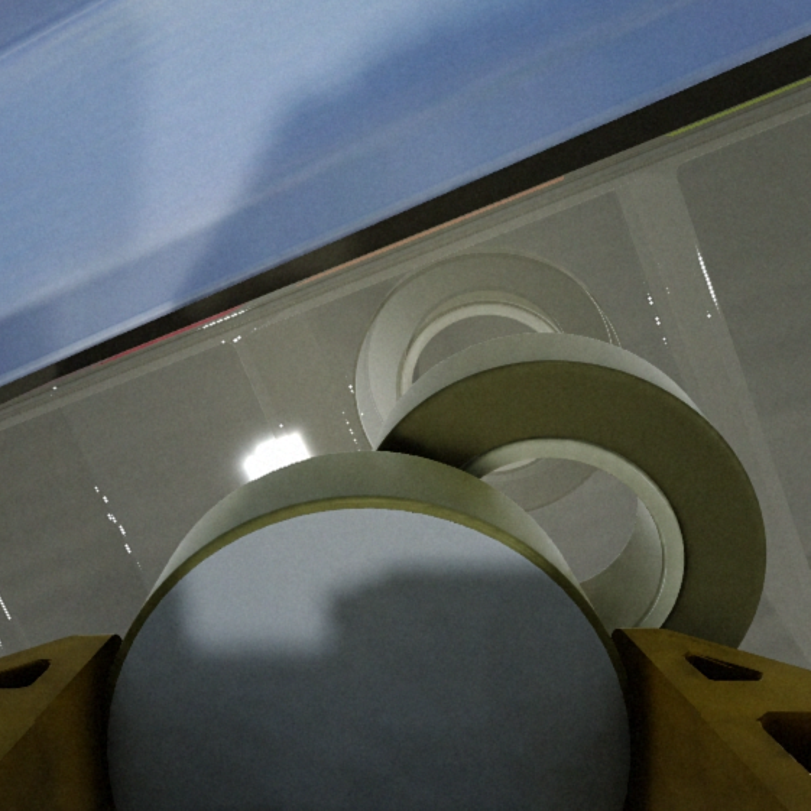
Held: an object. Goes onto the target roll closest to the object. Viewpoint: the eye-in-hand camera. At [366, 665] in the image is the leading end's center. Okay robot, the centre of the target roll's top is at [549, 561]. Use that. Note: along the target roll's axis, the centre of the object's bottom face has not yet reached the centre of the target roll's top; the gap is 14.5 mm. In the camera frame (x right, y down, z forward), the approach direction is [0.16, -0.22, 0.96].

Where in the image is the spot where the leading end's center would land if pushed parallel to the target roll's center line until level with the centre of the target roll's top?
[381, 603]

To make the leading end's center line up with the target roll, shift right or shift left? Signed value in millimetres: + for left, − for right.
-22.3

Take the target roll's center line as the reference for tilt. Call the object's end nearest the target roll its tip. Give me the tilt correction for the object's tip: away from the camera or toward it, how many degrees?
Toward the camera, 5.0°

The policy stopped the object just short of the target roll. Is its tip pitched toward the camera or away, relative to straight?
Its tip is pitched away from the camera.

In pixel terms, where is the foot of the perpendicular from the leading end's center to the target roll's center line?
[558, 619]

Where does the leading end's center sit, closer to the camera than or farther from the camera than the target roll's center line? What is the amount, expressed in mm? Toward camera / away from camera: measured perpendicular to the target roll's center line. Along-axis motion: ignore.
8.7 mm farther

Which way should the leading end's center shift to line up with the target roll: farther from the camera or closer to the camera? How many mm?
8.7 mm closer

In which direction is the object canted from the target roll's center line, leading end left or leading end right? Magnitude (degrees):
7.8 degrees left

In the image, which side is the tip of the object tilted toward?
Left

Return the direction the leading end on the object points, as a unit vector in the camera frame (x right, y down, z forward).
[0.02, -0.14, 0.99]

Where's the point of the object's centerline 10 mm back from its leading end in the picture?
[366, 712]
